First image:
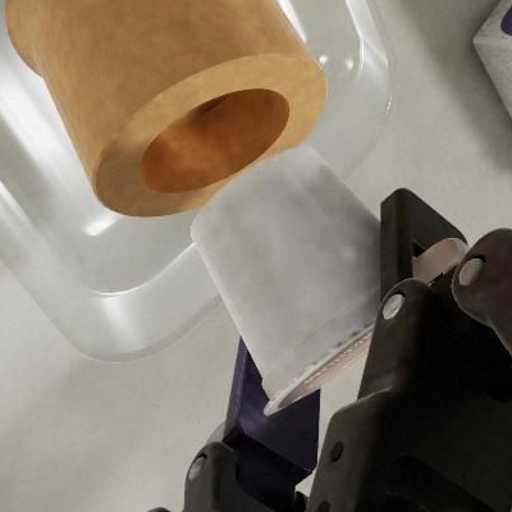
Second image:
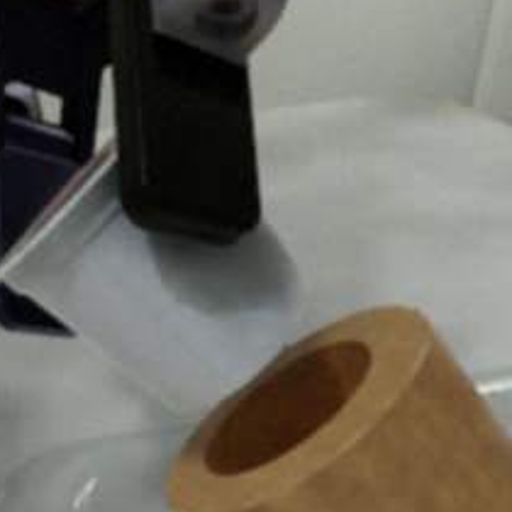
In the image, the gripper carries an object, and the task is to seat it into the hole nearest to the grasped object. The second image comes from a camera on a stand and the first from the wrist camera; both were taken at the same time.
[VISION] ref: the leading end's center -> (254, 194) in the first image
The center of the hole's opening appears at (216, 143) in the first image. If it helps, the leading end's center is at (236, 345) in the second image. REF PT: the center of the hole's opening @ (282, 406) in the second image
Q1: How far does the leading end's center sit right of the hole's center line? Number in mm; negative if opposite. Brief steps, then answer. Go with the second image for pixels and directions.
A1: Leading end at (236, 345), hole at (282, 406)
Gap along the axis ≈ 17.1 mm
Pushed straight in, it lands at (286, 407)
Its miss has a component of 2.5 px right
Scale that way ≈ 4.91 px/mm
Offset = 2.5 / 4.91 = 0.5 mm
=> 0.5
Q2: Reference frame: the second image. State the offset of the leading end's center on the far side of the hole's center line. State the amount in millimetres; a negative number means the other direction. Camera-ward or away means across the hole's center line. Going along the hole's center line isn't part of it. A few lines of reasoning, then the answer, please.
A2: The second image: leading end at (236, 345), hole at (282, 406)
The first image: leading end at (254, 194), hole at (216, 143)
Let g be the gap along the axis, d the offset away from the second image's camera, and s the offset to the right in the second image
s ≈ 0.5 mm
In the second image it looks 15.2 mm out along the axis: 0.93 g + 0.36 d = 15.2
In the first image it looks 2.1 mm across the axis (right is positive): -0.99 d + 0.14 s = 2.1
Solving: g = 17.1 mm, d = -2.1 mm
=> -2.1
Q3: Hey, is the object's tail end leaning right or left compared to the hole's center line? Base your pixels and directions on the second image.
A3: Left
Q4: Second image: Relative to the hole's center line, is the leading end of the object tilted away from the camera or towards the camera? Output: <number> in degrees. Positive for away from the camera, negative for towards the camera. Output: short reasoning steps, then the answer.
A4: If it were straight, the object would be seen about 75° from end-on
It's seen about 69° from end-on
Its tail end leans 75 - 69 = 6° towards the camera, so its leading end points away from the camera
=> 6
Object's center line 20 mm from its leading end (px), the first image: (301, 261)
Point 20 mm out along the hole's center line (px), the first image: (252, 208)
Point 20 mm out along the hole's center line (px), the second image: (224, 334)
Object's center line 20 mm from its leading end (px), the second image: (169, 274)
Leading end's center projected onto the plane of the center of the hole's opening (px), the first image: (224, 139)
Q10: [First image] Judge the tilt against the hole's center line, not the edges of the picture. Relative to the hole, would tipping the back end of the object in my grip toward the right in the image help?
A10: No
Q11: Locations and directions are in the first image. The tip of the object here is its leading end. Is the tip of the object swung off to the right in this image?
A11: No.
